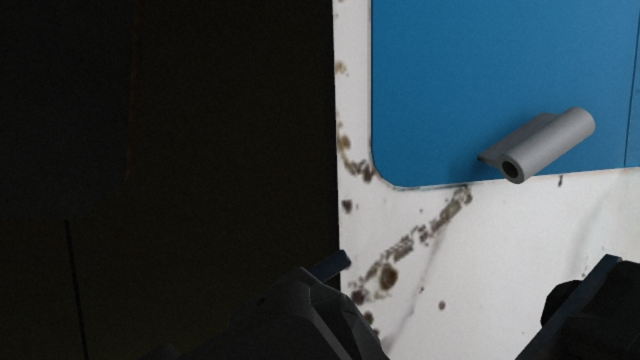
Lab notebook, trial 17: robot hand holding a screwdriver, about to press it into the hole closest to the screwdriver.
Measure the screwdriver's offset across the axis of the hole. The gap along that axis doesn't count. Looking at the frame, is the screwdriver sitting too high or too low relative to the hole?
Too high
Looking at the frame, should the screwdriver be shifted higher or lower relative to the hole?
Lower
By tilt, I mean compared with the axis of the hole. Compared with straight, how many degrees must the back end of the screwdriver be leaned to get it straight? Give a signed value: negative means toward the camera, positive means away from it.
-12°
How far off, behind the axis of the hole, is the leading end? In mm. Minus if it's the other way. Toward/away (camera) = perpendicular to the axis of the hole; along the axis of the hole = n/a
3.9
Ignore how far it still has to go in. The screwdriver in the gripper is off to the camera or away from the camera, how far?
Away from the camera, 3.9 mm.
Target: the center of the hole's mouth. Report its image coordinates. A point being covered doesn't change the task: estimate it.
(509,169)
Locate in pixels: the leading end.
(347,255)
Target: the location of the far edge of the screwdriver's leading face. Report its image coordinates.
(348,255)
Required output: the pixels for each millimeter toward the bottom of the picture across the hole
2.1
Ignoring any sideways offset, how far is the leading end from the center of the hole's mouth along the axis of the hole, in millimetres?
89.0 mm
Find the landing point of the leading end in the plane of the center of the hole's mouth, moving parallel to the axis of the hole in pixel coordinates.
(493,156)
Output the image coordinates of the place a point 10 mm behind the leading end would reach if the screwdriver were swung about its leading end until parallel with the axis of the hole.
(329,268)
